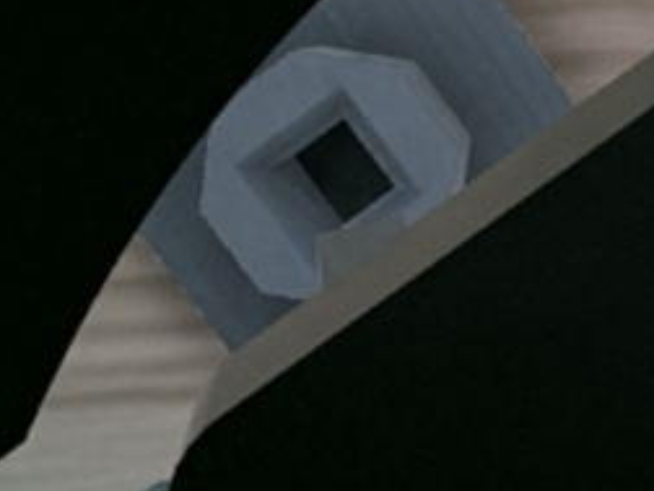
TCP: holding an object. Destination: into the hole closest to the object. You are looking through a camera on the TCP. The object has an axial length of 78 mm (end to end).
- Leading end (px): (369, 257)
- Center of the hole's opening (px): (328, 180)
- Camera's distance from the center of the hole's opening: 19.7 cm

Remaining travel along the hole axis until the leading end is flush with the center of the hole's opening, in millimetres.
Unclear from nearly end-on: about 16 to 37 mm. A look from the side would settle it.
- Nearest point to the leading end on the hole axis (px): (289, 205)
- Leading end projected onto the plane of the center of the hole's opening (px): (398, 225)

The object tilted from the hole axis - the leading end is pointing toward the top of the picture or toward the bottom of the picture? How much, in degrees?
Hard to tell from this view: probably between 30° up and 20° down. A closer look or another angle would help.

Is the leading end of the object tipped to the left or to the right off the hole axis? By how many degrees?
Hard to tell from this view: somewhere between 47° left and 3° right. I'd look again from closer, or from another side.

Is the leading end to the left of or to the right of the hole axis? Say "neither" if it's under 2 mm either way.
Right

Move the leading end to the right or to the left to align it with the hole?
Left

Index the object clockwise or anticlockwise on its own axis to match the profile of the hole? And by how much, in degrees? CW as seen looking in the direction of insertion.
Anticlockwise, 23°

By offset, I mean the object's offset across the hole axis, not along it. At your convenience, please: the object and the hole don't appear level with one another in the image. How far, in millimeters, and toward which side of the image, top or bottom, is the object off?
Toward the bottom, 4.4 mm

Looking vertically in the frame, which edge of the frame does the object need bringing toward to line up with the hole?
The top edge
